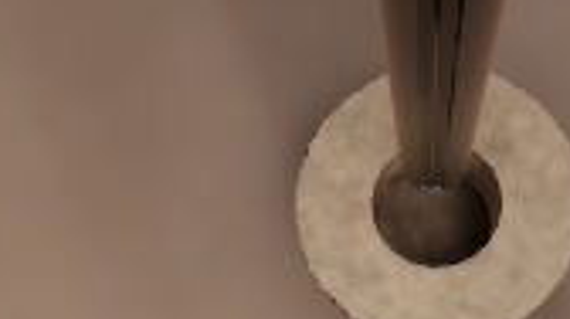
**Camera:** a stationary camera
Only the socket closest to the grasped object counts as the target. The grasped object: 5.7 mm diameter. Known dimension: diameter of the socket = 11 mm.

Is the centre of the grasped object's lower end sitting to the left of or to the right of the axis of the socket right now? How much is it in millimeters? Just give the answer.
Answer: Left, 0.1 mm
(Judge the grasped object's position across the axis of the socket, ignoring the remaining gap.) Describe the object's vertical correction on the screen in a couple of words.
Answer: Move it down
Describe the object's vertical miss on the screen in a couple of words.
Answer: Too far up
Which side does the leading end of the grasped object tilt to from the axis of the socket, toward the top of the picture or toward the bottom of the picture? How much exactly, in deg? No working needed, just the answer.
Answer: Down, 1°
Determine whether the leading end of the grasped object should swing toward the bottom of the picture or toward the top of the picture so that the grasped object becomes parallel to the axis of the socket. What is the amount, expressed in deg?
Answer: Up, 1°
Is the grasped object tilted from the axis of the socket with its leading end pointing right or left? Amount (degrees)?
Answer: 0°
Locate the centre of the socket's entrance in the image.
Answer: [436, 203]
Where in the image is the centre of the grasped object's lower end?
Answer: [434, 159]
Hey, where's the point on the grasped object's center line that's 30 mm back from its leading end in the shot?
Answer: [438, 63]
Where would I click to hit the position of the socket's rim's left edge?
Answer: [370, 204]
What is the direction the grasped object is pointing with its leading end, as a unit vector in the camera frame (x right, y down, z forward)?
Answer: [0.19, 0.08, 0.98]
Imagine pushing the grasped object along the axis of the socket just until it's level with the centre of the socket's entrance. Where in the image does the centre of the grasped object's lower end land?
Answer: [433, 161]
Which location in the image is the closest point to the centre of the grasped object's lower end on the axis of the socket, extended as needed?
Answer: [436, 201]
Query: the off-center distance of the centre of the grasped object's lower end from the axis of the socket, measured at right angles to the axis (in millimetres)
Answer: 3.6 mm
